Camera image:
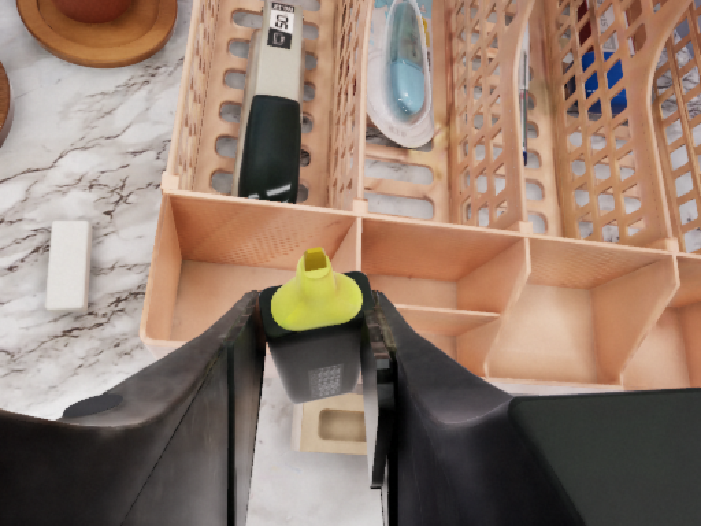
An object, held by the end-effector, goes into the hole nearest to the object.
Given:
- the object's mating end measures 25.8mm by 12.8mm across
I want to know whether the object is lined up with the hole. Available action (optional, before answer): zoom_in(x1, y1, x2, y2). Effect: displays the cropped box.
zoom_in(80, 120, 440, 480)
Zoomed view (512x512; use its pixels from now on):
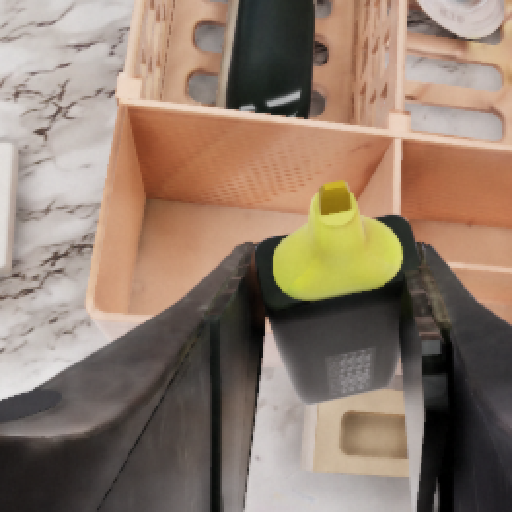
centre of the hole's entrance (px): [379, 435]
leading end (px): [343, 375]
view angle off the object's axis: 15 deg
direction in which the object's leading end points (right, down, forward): [-0.04, 0.47, 0.88]
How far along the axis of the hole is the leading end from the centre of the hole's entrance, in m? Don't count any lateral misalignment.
Hard to tell when looking along the axis: about 0.0540 to 0.0820 m. A look from the side would settle it.
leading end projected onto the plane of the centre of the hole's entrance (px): [308, 393]
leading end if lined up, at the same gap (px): [435, 429]
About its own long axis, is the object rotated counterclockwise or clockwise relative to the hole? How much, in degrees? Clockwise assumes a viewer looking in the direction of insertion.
counterclockwise, 15 deg
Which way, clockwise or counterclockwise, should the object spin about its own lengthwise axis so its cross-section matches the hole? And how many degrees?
clockwise, 15 deg
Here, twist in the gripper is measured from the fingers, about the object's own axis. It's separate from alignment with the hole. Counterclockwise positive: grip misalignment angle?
+12°
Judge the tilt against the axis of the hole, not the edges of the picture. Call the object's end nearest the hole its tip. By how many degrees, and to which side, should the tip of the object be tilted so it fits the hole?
11° to the left
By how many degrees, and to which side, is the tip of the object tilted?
11° to the right
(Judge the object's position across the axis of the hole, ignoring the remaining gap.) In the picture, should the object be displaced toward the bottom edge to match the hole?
Yes
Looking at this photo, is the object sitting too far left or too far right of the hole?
It's sitting too far left.
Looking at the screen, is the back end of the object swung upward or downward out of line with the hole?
upward
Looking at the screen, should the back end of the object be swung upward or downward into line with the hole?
downward
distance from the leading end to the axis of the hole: 0.0278 m
